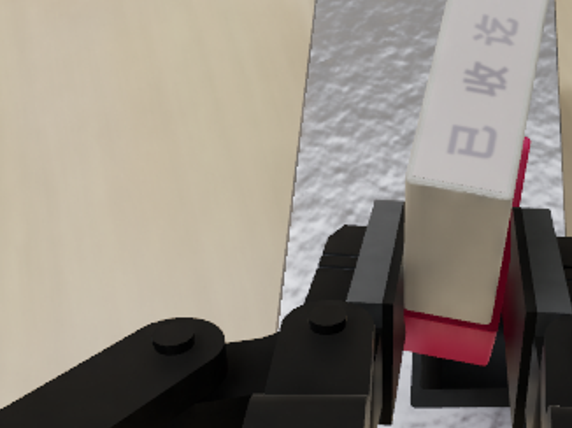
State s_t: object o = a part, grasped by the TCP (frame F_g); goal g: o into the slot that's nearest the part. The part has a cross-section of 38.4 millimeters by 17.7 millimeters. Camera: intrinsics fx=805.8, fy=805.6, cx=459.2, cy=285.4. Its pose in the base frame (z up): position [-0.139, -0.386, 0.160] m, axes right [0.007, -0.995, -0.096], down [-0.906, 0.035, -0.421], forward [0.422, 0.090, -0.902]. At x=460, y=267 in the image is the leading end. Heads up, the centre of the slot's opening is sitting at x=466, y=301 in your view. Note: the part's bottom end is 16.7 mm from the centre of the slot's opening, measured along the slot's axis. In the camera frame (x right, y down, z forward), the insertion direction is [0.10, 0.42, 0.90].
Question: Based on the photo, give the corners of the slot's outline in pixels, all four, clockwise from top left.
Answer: x=426, y=223, x=509, y=220, x=511, y=388, x=419, y=389
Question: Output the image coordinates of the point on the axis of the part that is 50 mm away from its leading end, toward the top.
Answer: x=475, y=137
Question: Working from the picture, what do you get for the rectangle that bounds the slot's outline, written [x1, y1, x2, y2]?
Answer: [419, 220, 511, 389]
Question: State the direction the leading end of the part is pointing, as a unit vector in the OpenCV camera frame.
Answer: [-0.04, 0.35, 0.94]
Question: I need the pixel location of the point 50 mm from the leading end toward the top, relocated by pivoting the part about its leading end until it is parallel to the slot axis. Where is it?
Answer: x=427, y=115
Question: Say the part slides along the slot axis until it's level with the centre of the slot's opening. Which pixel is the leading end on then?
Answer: x=467, y=301
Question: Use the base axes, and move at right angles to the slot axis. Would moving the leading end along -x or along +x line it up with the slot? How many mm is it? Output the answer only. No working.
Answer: -x, 0.1 mm
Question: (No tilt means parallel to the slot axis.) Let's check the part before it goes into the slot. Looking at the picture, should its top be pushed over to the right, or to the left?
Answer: Left
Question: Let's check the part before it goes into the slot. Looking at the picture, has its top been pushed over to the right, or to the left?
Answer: Right
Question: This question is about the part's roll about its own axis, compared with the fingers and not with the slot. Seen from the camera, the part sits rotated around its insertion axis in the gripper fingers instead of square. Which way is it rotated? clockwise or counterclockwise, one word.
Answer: clockwise
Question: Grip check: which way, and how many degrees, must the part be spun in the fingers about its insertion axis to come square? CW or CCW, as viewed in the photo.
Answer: CCW 8°
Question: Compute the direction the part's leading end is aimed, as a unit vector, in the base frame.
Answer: [0.08, 0.14, -0.99]
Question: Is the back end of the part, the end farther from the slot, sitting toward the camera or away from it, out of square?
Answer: Toward the camera
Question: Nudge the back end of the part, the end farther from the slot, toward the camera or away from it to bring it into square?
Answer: Away from it
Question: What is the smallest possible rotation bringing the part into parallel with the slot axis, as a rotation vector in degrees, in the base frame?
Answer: [-8, 4, 0]
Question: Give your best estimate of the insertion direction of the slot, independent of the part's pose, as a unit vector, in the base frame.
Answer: [0.00, 0.00, -1.00]
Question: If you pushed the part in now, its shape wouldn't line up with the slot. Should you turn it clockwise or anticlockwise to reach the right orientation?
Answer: Turn it anticlockwise.
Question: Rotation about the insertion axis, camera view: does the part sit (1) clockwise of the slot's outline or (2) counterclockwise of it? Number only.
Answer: 1
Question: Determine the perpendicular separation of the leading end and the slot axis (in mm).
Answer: 0.3 mm
